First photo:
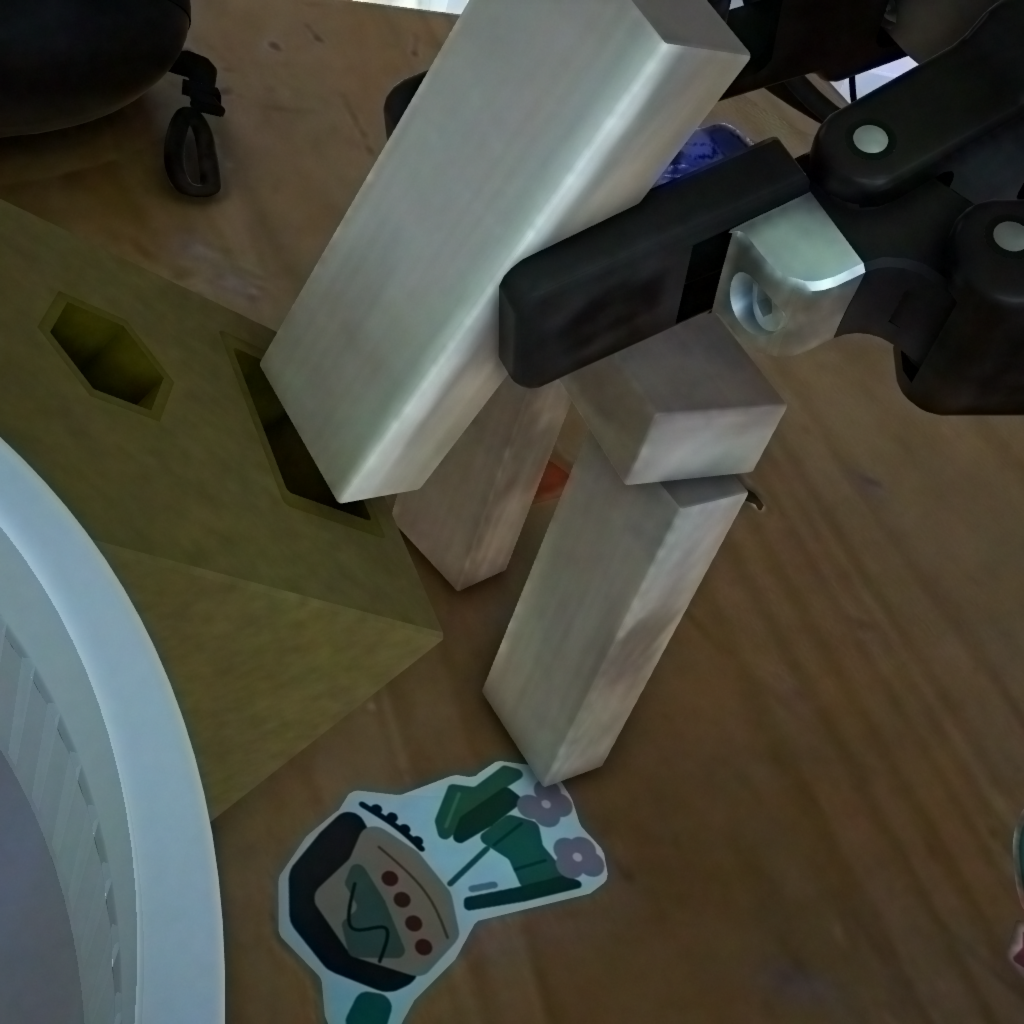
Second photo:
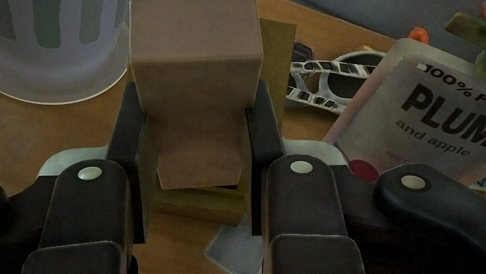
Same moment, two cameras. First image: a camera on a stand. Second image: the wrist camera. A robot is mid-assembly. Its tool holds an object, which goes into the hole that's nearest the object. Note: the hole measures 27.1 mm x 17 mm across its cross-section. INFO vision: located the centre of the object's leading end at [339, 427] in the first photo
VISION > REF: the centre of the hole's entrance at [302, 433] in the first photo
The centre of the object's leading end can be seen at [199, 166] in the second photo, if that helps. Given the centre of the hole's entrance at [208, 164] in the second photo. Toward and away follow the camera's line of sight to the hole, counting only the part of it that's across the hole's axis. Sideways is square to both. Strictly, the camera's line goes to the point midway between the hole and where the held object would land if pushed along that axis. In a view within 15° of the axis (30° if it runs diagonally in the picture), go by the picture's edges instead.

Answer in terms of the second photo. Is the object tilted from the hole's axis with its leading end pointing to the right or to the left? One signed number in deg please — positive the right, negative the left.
1

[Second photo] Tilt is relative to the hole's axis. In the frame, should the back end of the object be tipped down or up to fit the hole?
down

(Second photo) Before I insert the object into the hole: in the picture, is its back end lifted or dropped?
Lifted

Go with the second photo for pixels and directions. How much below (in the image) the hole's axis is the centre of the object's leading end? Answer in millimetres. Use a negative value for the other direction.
0

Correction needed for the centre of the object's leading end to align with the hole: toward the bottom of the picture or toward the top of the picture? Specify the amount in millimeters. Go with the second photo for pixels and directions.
0 mm

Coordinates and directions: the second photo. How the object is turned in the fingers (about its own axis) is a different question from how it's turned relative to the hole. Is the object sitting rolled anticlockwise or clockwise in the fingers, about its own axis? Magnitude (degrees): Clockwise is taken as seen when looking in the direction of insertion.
Anticlockwise, 2°

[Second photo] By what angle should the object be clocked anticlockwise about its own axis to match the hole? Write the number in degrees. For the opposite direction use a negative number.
-12
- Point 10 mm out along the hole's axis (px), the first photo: [350, 390]
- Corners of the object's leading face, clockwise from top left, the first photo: [256, 364], [340, 356], [420, 490], [337, 506]
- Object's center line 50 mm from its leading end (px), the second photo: [196, 91]
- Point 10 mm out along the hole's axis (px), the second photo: [208, 165]
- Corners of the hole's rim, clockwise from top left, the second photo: [172, 134], [251, 146], [243, 195], [164, 183]
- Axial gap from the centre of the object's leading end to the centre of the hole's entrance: 5 mm
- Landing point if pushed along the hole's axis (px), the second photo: [199, 166]
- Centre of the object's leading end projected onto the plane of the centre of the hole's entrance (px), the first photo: [312, 451]

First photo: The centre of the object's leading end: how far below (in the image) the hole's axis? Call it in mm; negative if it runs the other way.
3

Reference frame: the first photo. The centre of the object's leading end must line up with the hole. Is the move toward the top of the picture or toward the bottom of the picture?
Up
